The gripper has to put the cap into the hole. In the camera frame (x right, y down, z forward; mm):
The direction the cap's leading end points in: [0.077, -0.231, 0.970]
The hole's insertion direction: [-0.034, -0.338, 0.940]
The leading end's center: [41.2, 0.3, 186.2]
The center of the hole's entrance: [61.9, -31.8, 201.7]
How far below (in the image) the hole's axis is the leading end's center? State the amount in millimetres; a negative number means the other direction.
25
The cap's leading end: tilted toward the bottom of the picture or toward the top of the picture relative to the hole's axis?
Down
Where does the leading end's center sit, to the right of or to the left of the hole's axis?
Left
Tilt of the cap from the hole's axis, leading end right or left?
Right
